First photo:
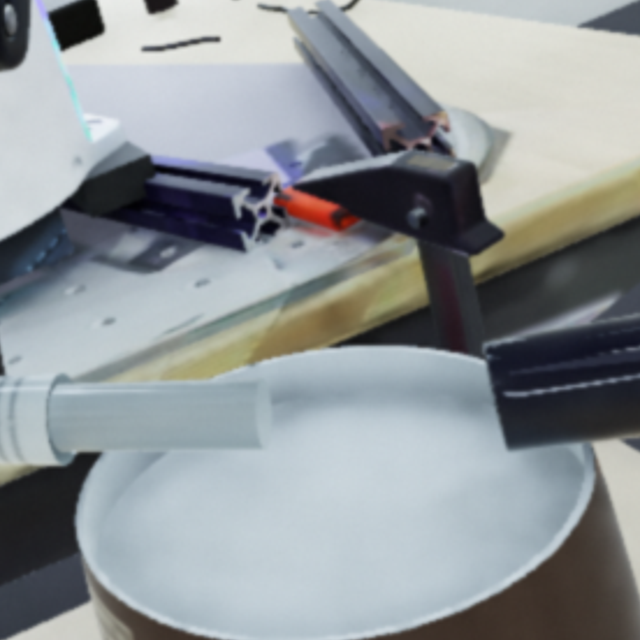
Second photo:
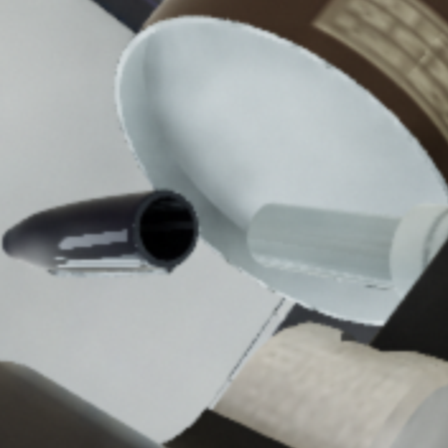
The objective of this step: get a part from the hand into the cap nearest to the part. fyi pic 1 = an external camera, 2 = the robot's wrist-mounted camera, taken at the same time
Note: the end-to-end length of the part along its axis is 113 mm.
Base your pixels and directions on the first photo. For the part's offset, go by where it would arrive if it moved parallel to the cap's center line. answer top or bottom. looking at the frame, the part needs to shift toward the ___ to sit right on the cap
bottom
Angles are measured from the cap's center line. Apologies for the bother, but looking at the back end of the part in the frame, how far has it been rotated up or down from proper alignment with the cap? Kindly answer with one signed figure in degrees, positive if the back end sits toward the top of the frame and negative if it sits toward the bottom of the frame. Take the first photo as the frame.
+8.0°
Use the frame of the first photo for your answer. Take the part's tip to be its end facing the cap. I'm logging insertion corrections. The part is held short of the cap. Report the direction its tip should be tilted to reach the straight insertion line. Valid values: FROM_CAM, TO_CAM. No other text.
FROM_CAM
